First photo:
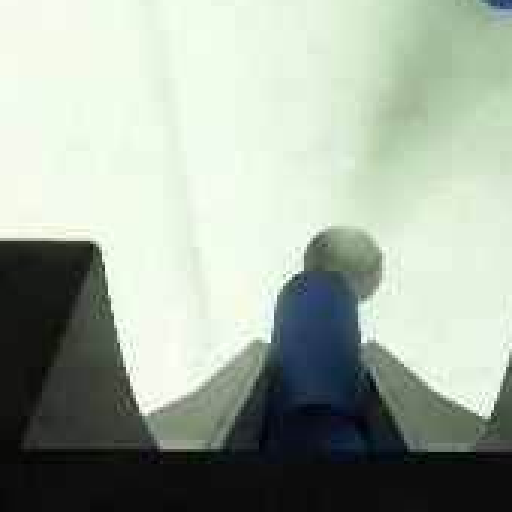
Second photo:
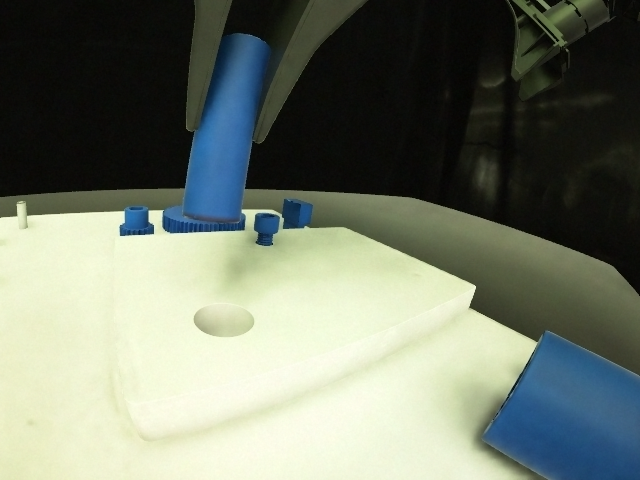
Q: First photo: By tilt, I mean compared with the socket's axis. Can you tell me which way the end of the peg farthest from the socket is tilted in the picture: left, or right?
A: Right
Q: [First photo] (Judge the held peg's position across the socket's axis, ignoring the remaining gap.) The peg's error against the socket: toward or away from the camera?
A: Toward
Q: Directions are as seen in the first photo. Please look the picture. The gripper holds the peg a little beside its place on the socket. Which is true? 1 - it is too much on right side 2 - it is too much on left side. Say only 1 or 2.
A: 2
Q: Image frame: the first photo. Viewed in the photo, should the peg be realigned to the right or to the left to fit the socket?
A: Right
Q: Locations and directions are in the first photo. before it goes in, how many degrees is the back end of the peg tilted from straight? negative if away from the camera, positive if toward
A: +9°
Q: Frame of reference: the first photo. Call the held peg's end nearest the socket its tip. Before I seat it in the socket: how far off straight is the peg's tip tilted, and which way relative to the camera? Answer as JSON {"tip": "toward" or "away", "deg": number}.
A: {"tip": "away", "deg": 9}
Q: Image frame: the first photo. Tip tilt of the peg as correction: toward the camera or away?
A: As correction, the tip should be tilted 9° toward the camera.
